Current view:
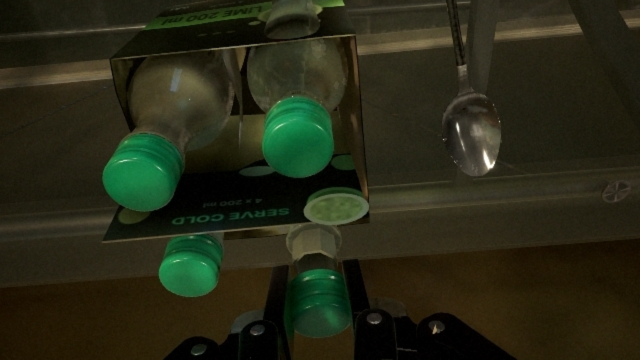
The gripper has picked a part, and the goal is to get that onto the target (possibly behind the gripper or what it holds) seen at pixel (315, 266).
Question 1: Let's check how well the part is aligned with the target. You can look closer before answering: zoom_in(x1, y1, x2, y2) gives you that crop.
zoom_in(250, 220, 370, 340)
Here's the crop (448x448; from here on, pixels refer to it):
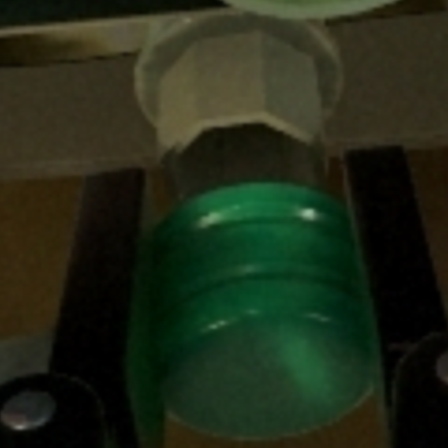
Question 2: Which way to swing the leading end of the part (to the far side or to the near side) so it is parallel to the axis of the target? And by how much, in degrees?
Far side, 6 degrees
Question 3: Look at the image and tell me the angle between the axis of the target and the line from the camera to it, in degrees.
47 degrees
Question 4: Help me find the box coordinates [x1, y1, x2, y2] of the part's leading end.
[143, 178, 365, 311]
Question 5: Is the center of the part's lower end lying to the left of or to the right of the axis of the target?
Right
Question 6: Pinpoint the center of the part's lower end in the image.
x=255, y=248
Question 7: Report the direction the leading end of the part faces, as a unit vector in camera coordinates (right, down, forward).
[-0.06, -0.65, 0.75]
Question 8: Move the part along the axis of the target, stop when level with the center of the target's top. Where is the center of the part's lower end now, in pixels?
x=252, y=194
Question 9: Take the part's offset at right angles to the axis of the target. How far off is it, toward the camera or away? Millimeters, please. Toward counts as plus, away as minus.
-3.4 mm
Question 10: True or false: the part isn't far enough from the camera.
False
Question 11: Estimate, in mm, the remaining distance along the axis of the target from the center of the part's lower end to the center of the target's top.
8.2 mm
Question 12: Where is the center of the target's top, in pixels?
x=243, y=174
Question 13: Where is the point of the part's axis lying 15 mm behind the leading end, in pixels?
x=263, y=366
